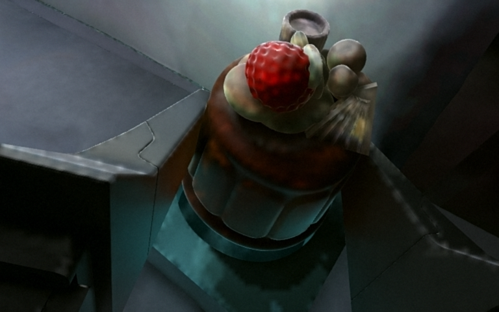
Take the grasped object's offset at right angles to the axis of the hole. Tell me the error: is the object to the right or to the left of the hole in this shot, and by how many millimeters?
To the right, 0.8 millimeters
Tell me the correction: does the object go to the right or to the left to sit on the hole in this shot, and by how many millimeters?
To the left, 0.8 millimeters
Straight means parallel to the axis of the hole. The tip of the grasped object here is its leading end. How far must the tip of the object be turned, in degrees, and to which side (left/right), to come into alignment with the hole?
4 degrees, right
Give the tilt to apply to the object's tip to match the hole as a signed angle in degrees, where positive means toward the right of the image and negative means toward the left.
+4°
